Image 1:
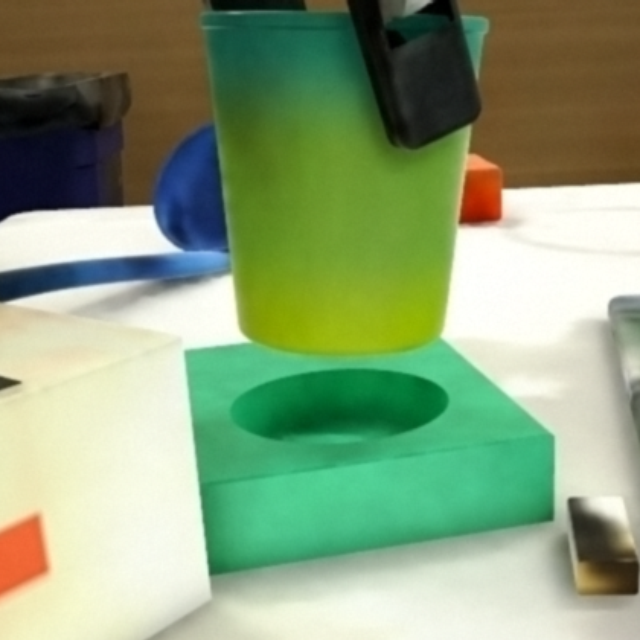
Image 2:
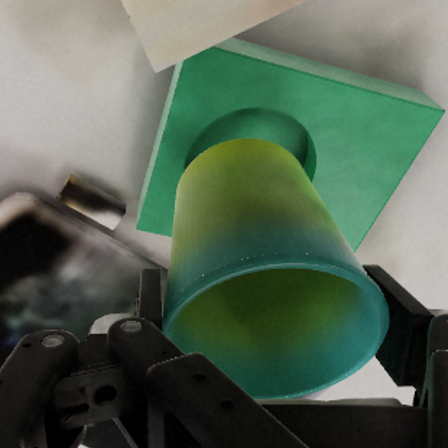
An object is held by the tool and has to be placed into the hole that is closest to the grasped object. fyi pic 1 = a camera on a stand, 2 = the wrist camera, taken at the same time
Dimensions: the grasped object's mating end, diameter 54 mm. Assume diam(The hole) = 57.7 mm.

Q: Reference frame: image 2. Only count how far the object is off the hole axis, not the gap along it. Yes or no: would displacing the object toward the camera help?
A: No
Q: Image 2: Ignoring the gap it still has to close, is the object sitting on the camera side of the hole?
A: Yes
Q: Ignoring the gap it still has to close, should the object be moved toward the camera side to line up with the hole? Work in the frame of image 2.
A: No
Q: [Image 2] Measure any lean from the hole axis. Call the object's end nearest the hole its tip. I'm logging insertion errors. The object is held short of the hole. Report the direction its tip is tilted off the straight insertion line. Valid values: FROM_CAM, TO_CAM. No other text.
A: TO_CAM
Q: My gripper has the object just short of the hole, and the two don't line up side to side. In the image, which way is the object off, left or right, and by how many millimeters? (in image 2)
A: Left, 6.1 mm
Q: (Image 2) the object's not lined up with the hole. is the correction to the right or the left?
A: to the right
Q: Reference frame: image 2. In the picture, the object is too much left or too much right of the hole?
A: Too much left
